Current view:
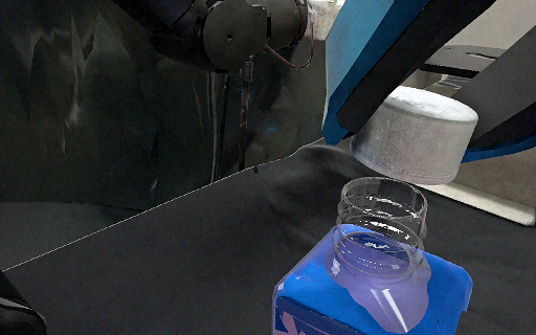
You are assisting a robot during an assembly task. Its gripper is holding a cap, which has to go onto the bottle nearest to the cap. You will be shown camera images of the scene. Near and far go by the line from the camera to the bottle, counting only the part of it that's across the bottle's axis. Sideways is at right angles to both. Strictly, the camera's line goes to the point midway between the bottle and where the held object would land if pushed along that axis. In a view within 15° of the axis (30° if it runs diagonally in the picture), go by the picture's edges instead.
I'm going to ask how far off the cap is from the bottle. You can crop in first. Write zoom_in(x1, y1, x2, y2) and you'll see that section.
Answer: zoom_in(320, 30, 530, 240)
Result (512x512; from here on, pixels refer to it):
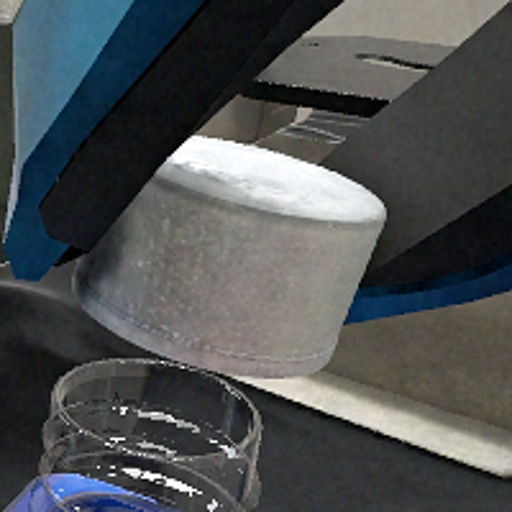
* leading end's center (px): (196, 311)
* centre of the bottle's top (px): (154, 402)
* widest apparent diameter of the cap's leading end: 269 px
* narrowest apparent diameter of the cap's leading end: 97 px
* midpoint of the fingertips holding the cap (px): (181, 237)
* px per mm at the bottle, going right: 6.2
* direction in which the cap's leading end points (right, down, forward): [-0.14, 0.87, 0.48]
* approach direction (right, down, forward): [-0.01, 0.89, 0.46]
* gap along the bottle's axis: 17 mm
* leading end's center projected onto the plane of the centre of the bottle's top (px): (178, 401)
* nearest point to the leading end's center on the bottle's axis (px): (171, 312)
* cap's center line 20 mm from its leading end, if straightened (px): (221, 191)
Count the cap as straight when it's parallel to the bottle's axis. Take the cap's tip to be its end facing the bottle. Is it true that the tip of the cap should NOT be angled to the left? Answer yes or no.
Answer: yes
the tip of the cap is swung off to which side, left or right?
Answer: left
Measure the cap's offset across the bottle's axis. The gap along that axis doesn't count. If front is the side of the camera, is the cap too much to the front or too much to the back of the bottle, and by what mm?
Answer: Too much to the back, 2 mm.
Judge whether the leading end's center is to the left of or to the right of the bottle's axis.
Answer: right
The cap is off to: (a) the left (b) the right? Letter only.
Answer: b
